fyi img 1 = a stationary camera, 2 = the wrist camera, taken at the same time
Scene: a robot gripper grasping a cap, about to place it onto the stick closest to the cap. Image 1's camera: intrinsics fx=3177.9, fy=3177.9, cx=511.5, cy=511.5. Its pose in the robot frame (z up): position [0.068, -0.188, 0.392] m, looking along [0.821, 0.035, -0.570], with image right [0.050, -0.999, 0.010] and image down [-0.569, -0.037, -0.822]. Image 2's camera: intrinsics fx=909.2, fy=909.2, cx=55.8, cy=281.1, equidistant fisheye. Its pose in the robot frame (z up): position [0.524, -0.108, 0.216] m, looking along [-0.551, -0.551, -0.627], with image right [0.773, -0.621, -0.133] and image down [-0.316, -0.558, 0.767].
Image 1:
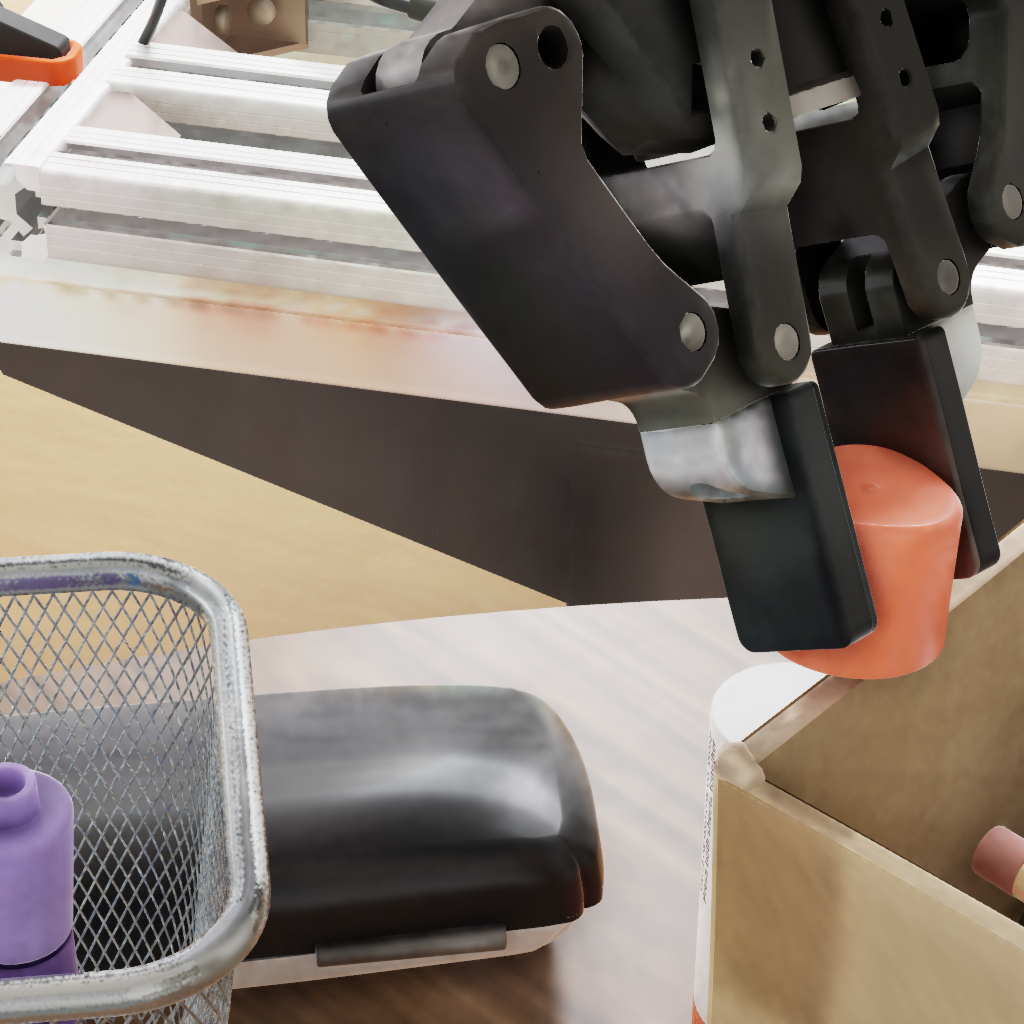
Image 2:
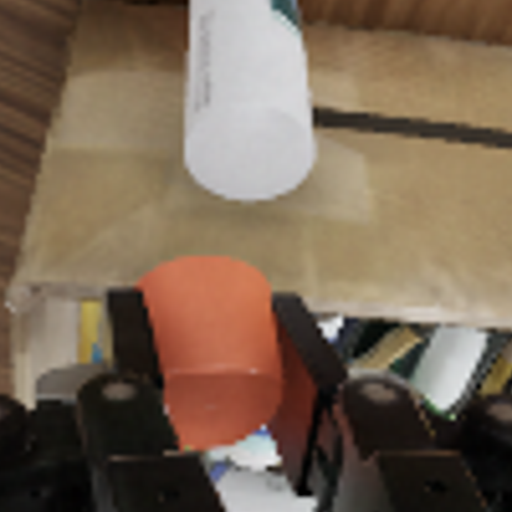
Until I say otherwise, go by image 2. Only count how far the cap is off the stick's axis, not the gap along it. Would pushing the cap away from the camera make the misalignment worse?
Yes

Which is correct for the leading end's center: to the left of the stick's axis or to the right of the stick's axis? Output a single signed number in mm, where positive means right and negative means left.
-9

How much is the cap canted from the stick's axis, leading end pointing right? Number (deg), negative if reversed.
-6

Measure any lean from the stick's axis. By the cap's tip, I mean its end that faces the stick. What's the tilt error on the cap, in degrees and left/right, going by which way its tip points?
6° left

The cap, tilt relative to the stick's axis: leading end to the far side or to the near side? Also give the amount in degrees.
far side, 1 deg

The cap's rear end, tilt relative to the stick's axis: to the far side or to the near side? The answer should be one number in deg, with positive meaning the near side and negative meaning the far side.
1
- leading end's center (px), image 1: [850, 630]
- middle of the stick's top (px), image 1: [793, 711]
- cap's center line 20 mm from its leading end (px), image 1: [866, 513]
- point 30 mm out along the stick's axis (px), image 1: [805, 557]
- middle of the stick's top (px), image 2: [249, 154]
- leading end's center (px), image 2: [200, 303]
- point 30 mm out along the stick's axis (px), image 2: [251, 268]
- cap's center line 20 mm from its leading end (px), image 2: [207, 390]
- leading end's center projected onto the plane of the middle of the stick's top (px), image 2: [204, 201]
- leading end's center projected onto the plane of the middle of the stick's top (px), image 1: [838, 773]

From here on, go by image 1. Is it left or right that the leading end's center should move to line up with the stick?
left

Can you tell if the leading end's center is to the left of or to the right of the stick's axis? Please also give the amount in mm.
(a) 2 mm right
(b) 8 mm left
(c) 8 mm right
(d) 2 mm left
c
